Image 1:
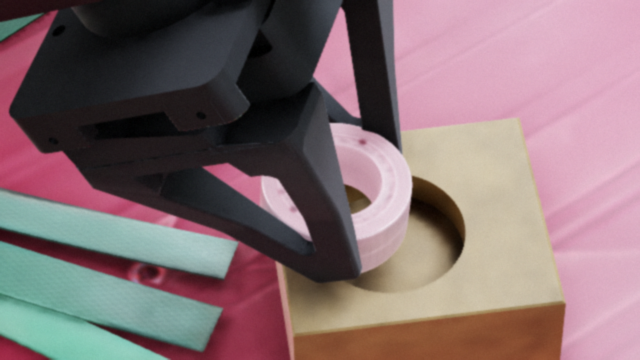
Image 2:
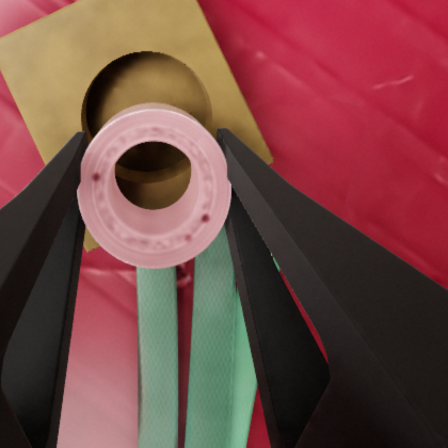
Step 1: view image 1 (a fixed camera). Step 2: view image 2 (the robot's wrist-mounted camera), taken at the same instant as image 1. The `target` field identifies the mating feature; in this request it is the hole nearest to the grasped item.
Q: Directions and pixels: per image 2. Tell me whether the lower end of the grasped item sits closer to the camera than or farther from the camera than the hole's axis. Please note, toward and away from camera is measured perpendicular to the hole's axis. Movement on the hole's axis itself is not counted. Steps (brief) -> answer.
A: Image 2: leading end at (152, 169), hole at (146, 117)
Image 1: leading end at (333, 217), hole at (389, 231)
Let g be the gap along the axis, d the offset away from image 2's camera, and s the offset to the right in image 2
s ≈ 0.5 mm
In image 2 it looks 16.1 mm out along the axis: 0.21 g + 0.98 d - 0.01 s = 16.1
In image 1 it looks 3.9 mm out along the axis: 0.62 g + 0.16 d - 0.77 s = 3.9
Solving: g = 2.8 mm, d = 15.8 mm
Answer: farther
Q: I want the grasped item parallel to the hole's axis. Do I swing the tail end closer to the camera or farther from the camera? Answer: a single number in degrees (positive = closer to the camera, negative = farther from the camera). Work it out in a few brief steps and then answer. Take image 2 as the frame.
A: Leading end at (152, 169)
10 mm back along its center line: (153, 179)
If it were straight, that would be at (154, 182)
The difference has a component of 2.6 px closer to the camera
At about 3.53 px/mm, that's 2.6 / 3.53 = 0.7 mm
Its tail end leans asin(0.7 / 10) = 4° that way, so its leading end points farther from the camera
Answer: -4
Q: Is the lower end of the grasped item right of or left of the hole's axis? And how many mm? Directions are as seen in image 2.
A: 0.5 mm right
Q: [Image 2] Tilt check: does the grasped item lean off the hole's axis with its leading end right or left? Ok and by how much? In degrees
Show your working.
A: Leading end at (152, 169)
10 mm back along its center line: (153, 179)
If it were straight, that would be at (154, 182)
The difference has a component of 0.3 px left
At about 3.51 px/mm, that's 0.3 / 3.51 = 0.1 mm
Its tail end leans asin(0.1 / 10) = 1° that way, so its leading end points right
Answer: 1° right
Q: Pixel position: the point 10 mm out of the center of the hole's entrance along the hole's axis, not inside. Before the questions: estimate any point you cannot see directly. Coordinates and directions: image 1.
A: (389, 209)
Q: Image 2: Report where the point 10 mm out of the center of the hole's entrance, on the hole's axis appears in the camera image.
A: (147, 124)
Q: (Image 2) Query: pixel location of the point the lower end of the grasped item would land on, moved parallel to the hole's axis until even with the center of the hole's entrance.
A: (152, 166)
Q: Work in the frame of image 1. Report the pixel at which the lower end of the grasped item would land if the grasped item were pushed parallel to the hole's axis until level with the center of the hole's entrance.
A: (333, 223)
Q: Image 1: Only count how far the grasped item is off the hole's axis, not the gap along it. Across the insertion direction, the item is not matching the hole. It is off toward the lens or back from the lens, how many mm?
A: Back from the lens, 3.0 mm.
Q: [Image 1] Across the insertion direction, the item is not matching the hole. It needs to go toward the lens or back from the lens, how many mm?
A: Toward the lens, 3.0 mm.
